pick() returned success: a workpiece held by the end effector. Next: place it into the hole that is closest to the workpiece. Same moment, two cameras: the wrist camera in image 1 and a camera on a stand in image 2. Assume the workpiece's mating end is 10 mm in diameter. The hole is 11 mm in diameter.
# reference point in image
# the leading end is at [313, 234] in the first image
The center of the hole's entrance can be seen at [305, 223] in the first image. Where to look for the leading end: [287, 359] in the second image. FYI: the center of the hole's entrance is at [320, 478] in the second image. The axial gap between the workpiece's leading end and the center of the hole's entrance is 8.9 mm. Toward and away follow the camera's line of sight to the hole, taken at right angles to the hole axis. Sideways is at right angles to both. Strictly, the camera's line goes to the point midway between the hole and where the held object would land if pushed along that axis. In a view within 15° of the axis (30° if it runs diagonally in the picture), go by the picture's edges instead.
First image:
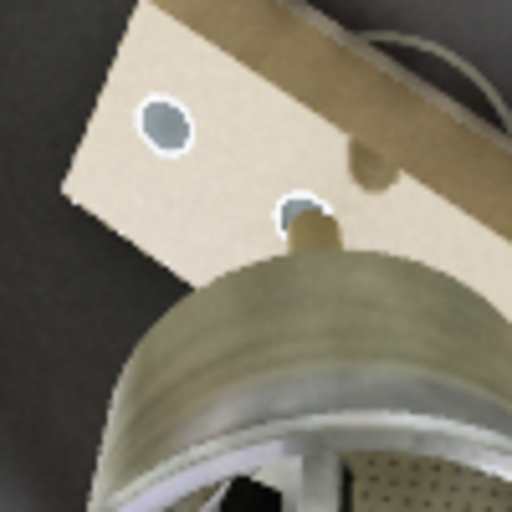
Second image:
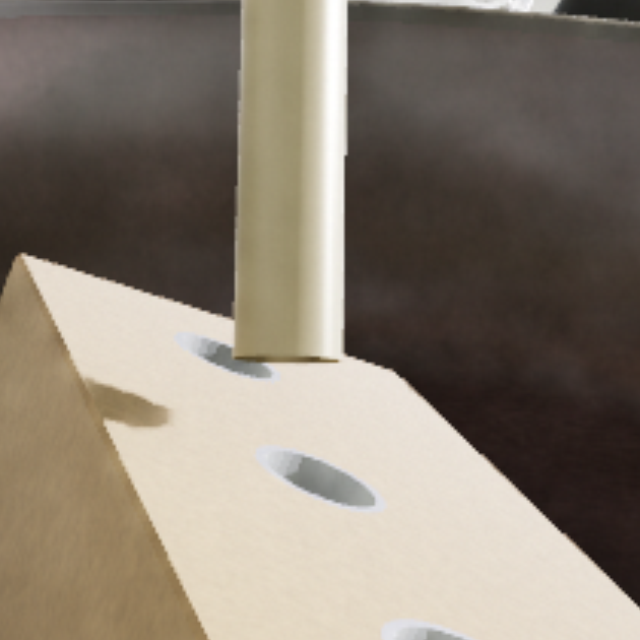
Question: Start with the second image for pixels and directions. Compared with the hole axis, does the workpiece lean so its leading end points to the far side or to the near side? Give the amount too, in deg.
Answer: Near side, 17°
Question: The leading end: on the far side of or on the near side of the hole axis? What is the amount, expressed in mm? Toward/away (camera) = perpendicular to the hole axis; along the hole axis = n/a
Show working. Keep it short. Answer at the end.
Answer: The second image: leading end at [287, 359], hole at [320, 478]
The first image: leading end at [313, 234], hole at [305, 223]
Let g be the gap along the axis, d the offset away from the second image's camera, and s the offset to the right in the second image
s ≈ -6.9 mm
In the second image it looks 8.7 mm out along the axis: 0.96 g + 0.27 d + 0.01 s = 8.7
In the first image it looks 2.4 mm across the axis (right is positive): 0.97 d - 0.25 s = 2.4
Solving: g = 8.9 mm, d = 0.7 mm
Answer: Far side, 0.7 mm
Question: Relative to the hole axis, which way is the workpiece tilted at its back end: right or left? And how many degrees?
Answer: Left, 22°
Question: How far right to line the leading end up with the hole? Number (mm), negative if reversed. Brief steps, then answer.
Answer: Leading end at [287, 359], hole at [320, 478]
Gap along the axis ≈ 8.9 mm
Pushed straight in, it lands at [251, 446]
Its miss has a component of 75.4 px left
Scale that way ≈ 10.92 px/mm
Offset = 75.4 / 10.92 = 6.9 mm
Answer: +6.9
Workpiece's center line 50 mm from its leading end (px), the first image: [327, 412]
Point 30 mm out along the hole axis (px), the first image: [229, 307]
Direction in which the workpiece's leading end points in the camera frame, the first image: [-0.06, -0.31, 0.95]
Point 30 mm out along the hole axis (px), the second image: [446, 175]
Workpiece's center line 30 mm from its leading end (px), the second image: [293, 43]
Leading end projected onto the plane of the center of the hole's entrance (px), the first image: [333, 211]
